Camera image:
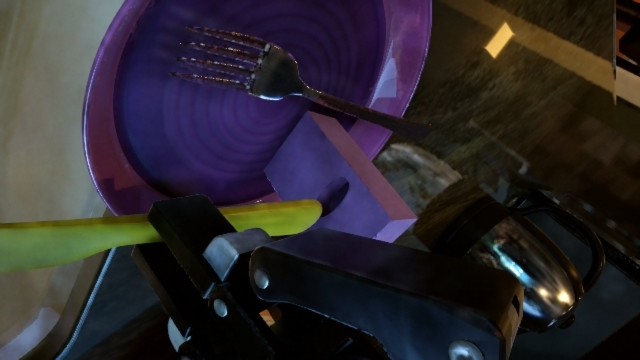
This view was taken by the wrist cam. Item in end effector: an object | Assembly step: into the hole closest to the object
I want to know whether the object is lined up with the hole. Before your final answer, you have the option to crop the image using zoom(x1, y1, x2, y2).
zoom(190, 110, 380, 300)
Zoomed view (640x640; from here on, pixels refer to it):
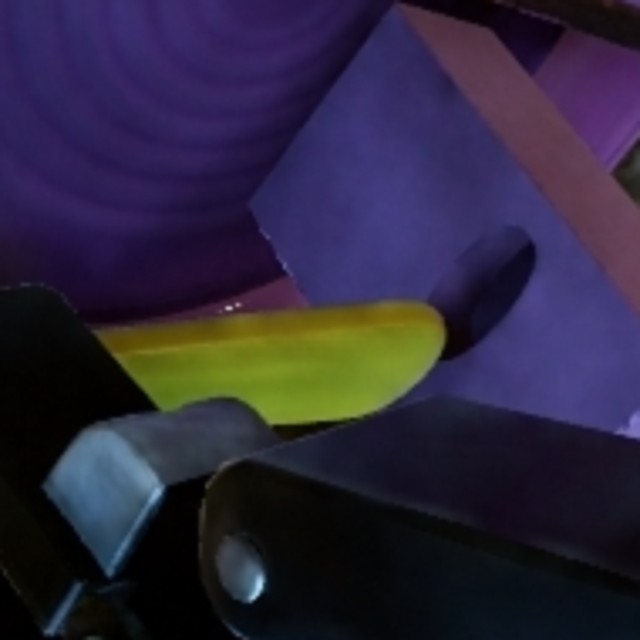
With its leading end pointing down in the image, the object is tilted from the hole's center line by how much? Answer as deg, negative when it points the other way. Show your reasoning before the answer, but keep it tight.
Leading end at (427, 356)
50 mm back along its center line: (144, 376)
If it were straight, that would be at (162, 369)
The difference has a component of 7.9 px down in the image
At about 8.3 px/mm, that's 7.9 / 8.3 = 1.0 mm
Its tail end leans asin(1.0 / 50) = 1° that way, so its leading end points up in the image
=> -1
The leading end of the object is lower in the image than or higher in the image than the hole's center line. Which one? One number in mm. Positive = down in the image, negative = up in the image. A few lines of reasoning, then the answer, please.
Leading end at (427, 356), hole at (474, 293)
Gap along the axis ≈ 9.7 mm
Pushed straight in, it lands at (466, 354)
Its miss has a component of 61.2 px down in the image
Scale that way ≈ 6.38 px/mm
Offset = 61.2 / 6.38 = 9.6 mm
=> 9.6
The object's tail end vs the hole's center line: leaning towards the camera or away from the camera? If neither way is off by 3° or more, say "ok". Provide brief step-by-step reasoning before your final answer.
If it were straight, the object would be seen about 40° from end-on
It's seen about 44° from end-on
Its tail end leans 44 - 40 = 4° away from the camera, so its leading end points towards the camera
=> away
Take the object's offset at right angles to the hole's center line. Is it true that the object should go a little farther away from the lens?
No
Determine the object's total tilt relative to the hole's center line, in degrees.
4°
